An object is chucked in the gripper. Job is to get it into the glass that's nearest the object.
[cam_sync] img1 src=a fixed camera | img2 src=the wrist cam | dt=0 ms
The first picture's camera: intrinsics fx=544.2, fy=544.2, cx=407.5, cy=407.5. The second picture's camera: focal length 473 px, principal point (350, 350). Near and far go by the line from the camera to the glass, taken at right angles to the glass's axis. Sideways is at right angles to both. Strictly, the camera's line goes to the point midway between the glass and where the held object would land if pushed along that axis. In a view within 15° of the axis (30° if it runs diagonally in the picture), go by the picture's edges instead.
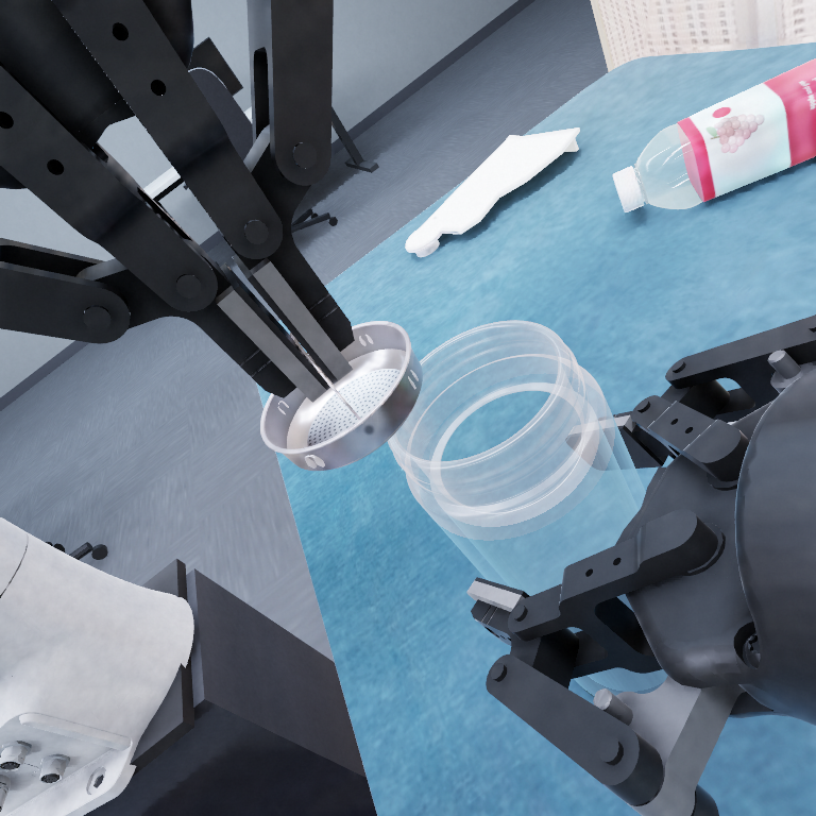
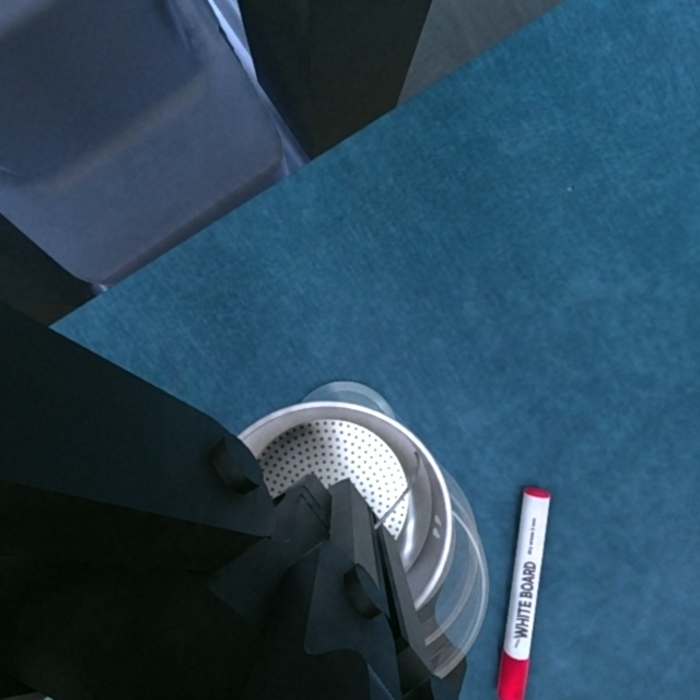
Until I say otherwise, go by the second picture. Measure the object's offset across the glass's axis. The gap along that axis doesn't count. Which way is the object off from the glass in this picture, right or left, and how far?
Left, 8.4 mm

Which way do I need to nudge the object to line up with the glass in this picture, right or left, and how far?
Right, 8.4 mm

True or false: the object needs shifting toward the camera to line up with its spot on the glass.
False

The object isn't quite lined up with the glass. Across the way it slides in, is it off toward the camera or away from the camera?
toward
